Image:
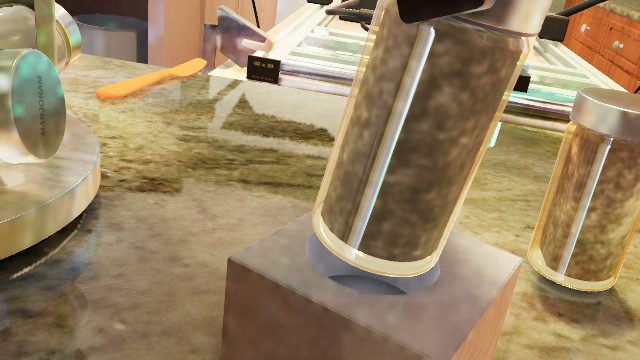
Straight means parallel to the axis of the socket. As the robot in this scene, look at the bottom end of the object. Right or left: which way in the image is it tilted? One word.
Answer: left
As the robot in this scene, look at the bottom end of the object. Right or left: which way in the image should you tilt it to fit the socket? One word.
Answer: right
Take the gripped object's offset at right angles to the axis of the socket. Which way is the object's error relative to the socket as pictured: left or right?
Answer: Left
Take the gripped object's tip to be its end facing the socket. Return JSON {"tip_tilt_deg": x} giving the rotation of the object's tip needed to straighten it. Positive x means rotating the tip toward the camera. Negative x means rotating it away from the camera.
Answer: {"tip_tilt_deg": 2}
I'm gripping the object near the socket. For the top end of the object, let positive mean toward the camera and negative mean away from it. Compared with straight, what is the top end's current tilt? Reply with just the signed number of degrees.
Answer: 2
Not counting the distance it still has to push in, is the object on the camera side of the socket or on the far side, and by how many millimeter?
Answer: On the camera side, 1.9 mm.
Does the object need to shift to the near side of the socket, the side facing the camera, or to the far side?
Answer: far
